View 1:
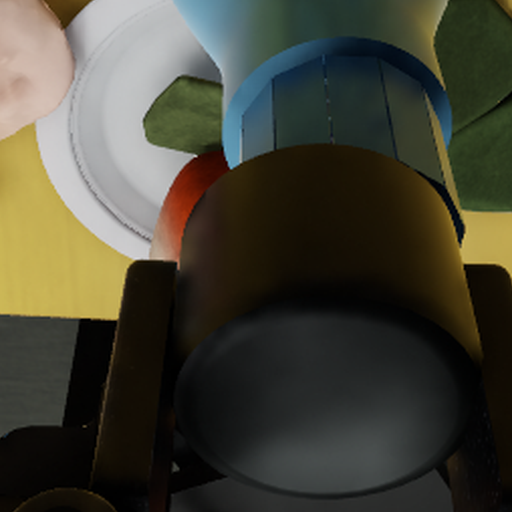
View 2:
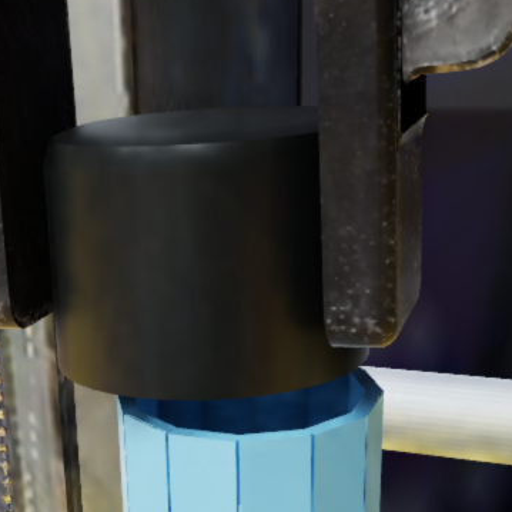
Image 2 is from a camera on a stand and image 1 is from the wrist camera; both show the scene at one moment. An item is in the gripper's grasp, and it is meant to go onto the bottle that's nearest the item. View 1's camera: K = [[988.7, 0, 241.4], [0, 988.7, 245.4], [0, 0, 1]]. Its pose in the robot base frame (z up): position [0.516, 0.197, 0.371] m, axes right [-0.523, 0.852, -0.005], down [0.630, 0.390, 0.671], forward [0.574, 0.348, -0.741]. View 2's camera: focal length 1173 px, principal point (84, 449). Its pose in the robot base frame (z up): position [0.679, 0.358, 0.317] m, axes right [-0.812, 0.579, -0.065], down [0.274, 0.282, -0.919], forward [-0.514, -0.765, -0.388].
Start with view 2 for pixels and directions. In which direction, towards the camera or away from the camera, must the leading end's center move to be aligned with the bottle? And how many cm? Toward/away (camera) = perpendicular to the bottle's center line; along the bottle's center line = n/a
towards, 0.3 cm

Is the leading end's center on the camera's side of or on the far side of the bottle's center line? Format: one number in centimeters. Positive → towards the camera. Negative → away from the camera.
-0.3

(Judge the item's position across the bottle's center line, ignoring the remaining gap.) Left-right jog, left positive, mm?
-4 mm

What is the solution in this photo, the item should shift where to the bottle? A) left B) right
B

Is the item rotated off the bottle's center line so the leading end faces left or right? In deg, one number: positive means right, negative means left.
1

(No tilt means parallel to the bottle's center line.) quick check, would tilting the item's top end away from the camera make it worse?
yes

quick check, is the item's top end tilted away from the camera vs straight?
yes
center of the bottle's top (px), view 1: (350, 246)
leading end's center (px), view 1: (317, 256)
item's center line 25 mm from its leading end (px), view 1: (322, 392)
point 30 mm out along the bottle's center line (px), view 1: (369, 416)
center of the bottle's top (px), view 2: (247, 389)
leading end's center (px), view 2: (211, 354)
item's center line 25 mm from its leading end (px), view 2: (203, 144)
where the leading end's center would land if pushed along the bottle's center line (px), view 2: (212, 382)
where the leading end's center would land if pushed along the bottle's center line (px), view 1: (316, 238)
